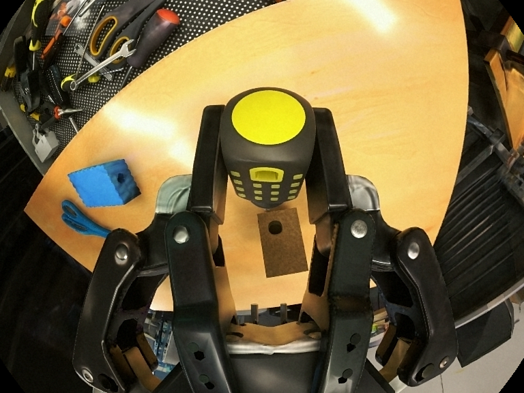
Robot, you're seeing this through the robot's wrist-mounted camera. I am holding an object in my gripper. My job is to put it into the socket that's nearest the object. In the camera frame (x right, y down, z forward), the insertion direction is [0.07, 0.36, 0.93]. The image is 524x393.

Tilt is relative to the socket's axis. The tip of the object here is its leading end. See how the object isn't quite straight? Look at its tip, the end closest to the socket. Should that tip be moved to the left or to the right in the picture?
Right
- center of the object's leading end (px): (266, 208)
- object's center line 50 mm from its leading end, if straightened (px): (261, 177)
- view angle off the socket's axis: 13 degrees
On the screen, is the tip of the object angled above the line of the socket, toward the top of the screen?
Yes
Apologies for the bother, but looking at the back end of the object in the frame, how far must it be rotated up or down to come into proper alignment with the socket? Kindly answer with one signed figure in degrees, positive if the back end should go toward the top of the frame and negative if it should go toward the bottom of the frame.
+2°
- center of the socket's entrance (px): (275, 227)
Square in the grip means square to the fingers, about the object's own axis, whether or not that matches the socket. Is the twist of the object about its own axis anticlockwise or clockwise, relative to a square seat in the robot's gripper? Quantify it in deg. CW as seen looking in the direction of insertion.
Can't tell exactly from this view: somewhere between 21 degrees clockwise and 13 degrees anticlockwise. I'd look again from closer, or from another side.
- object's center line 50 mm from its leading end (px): (267, 179)
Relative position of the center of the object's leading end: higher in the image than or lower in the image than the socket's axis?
higher
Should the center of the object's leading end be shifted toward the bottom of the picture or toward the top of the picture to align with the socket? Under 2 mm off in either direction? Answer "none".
down
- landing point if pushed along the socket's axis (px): (268, 218)
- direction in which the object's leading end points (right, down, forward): [0.01, 0.33, 0.94]
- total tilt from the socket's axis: 4 degrees
